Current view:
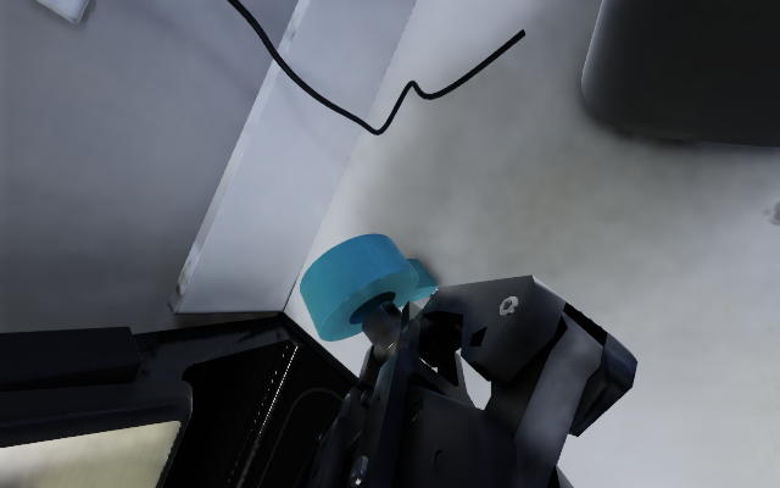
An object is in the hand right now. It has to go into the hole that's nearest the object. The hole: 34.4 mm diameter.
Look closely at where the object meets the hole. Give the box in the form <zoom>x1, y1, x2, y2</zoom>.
<zoom>300, 240, 430, 370</zoom>
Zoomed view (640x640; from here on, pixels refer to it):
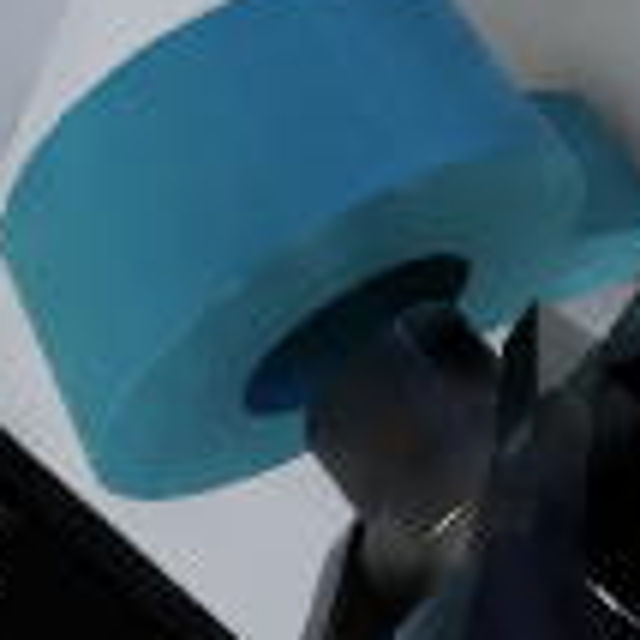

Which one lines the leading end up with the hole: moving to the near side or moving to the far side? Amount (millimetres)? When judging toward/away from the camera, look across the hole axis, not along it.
Unclear from this view: probably between 2.0 mm to the near side and 9.0 mm to the far side. A closer look or another angle would help.

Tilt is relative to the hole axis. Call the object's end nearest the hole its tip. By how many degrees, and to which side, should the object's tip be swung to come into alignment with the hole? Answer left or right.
8 degrees, right

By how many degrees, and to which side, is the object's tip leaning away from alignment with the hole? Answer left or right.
8 degrees, left
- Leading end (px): (379, 370)
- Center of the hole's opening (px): (360, 336)
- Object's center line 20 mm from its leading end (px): (477, 491)
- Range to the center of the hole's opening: 16.3 cm
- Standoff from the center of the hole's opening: 5.2 mm
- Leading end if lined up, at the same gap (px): (380, 369)
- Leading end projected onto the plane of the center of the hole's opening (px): (360, 337)
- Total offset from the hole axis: 0.2 mm
